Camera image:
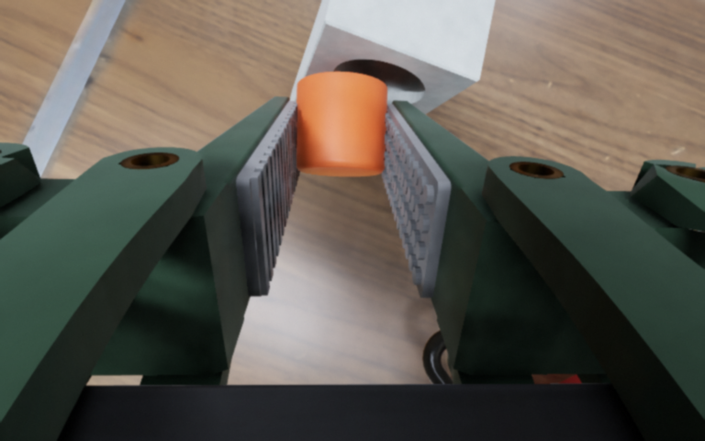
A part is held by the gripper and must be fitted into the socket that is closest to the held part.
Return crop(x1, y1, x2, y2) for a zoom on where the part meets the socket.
crop(140, 0, 430, 290)
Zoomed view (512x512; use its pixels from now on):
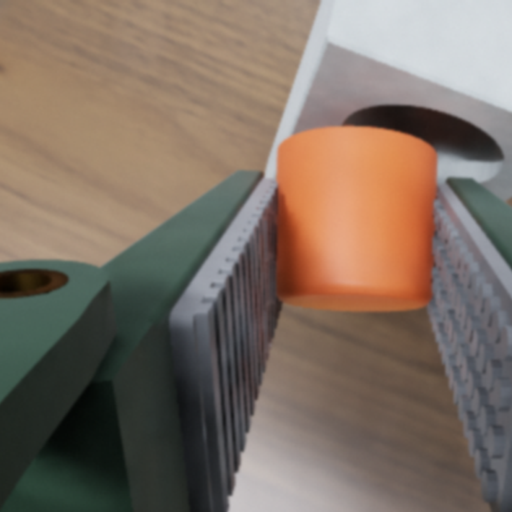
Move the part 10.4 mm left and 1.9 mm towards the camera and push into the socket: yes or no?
No. That move goes the wrong way. Swing the part's rear end 11.1° left and 4.6° towards the camera, pivoting on its leading end. Shift the part 10.4 mm right and 1.9 mm towards the camera. Then slide it straight in.
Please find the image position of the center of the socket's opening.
x=421, y=150
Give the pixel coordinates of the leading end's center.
x=357, y=156
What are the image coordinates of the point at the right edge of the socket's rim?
x=501, y=169
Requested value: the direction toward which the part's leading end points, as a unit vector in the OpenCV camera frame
[0.03, -1.00, -0.01]
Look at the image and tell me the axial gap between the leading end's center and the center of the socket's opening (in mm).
3.0 mm
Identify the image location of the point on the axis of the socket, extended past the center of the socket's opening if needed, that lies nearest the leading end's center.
x=418, y=166
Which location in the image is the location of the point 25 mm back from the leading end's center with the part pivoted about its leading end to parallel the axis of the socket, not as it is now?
x=325, y=296
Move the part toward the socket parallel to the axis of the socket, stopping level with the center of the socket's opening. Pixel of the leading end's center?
x=361, y=140
